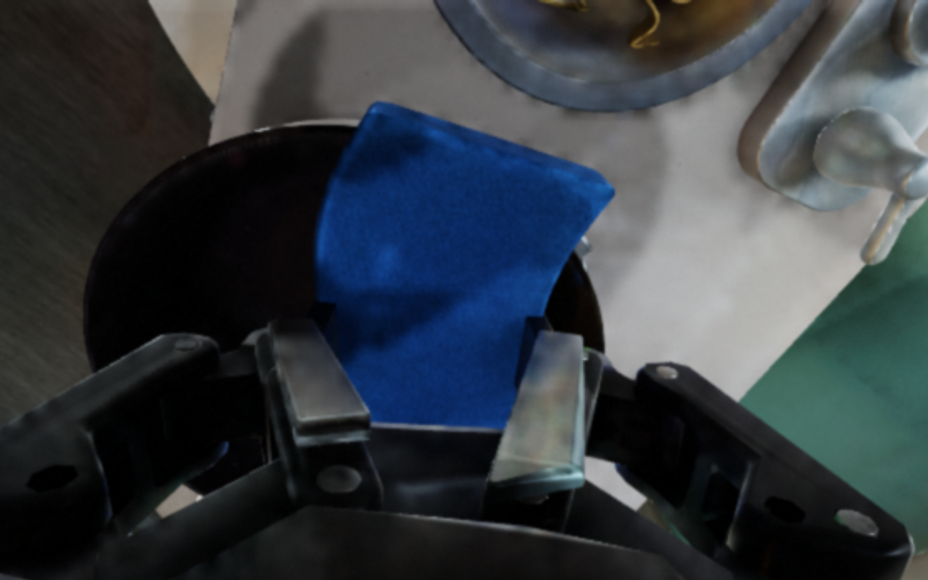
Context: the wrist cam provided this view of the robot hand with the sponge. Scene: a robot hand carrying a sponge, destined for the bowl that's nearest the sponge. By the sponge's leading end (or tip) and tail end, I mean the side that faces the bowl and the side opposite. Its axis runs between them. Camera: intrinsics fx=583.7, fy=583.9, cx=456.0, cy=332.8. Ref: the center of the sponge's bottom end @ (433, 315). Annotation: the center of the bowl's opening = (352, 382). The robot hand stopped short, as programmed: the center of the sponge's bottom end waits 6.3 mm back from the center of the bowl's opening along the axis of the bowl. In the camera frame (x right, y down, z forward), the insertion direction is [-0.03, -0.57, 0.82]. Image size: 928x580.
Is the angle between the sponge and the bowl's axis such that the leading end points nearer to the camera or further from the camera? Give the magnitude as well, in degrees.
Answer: Further, 4°

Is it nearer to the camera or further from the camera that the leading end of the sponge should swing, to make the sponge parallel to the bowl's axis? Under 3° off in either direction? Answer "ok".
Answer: Nearer

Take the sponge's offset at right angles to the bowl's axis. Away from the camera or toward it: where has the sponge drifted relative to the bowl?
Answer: Toward it

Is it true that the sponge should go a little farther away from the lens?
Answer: Yes

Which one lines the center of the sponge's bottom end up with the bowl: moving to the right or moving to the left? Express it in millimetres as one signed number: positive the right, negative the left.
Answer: -23.3

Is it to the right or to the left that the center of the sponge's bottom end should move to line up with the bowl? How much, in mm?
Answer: Left, 23.3 mm

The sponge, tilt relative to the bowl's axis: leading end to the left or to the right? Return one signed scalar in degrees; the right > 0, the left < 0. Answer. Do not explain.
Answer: 1
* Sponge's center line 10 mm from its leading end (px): (432, 332)
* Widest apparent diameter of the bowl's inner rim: 512 px
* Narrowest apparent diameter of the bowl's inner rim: 397 px
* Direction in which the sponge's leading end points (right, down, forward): [-0.03, -0.51, 0.86]
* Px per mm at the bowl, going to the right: 3.0
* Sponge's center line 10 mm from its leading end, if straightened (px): (433, 334)
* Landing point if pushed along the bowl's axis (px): (433, 304)
